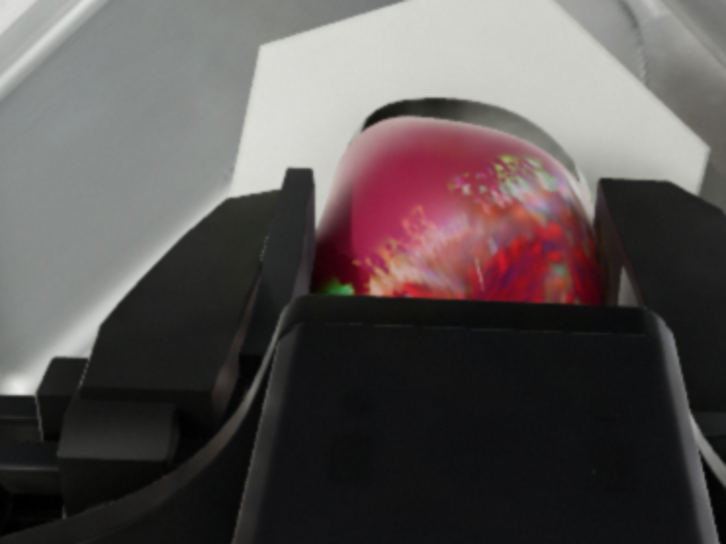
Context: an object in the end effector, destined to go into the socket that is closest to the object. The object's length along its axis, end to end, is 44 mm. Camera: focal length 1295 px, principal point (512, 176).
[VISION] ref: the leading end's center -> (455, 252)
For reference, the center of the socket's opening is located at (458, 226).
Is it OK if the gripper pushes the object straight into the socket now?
Yes. It's lined up and straight, so slide it straight in.

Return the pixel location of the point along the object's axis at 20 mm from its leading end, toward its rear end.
(455, 279)

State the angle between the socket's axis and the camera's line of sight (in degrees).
10

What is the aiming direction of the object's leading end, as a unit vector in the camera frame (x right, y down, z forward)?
[-0.04, -0.11, 0.99]

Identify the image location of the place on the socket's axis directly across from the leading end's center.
(456, 254)

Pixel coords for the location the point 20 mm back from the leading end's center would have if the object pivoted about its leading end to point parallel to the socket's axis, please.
(453, 283)

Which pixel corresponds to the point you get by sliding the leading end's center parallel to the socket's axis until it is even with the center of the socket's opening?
(457, 225)
